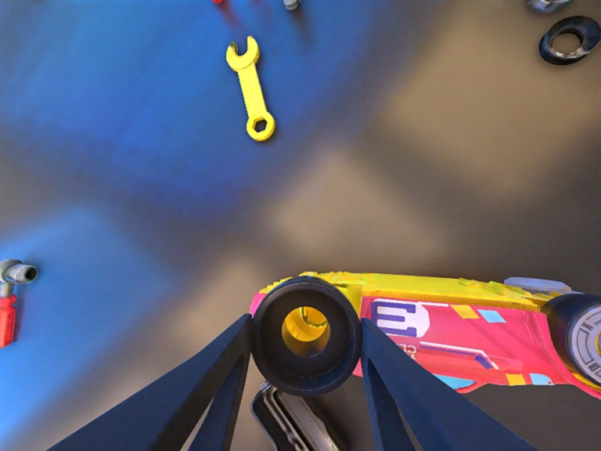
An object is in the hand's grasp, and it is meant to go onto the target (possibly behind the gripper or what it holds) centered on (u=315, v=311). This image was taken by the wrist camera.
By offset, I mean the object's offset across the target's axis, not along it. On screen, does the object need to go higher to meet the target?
No

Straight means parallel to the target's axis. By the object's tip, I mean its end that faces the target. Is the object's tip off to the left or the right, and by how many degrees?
The left, 13°

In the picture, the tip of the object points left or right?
left

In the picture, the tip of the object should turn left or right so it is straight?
right
